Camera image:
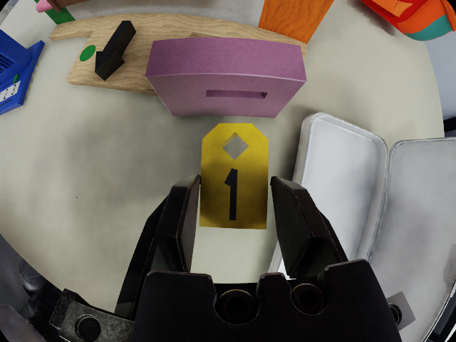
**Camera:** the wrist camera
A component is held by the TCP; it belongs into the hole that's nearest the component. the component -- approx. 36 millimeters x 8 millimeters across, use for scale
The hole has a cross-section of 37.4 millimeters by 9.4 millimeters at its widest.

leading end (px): (235, 124)
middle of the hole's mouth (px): (236, 94)
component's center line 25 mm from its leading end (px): (234, 168)
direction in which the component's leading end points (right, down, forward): [0.03, -1.00, 0.07]
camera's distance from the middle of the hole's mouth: 12.0 cm
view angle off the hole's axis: 64°
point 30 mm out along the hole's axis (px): (236, 141)
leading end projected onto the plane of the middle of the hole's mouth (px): (235, 92)
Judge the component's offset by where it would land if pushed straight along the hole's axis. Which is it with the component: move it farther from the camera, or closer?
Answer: Move it farther from the camera, 2.8 mm.
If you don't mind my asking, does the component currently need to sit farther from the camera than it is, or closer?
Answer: farther
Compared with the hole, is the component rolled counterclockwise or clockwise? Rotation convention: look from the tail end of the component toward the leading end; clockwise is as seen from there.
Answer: counterclockwise
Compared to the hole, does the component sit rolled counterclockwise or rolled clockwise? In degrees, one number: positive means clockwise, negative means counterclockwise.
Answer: -9
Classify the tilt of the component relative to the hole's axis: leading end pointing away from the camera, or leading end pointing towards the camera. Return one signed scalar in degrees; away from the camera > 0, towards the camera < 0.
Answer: 1
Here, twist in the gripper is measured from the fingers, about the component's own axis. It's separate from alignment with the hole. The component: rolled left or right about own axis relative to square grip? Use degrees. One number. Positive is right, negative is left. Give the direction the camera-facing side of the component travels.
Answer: -9
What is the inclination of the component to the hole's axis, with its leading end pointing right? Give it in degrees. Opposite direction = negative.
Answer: 1
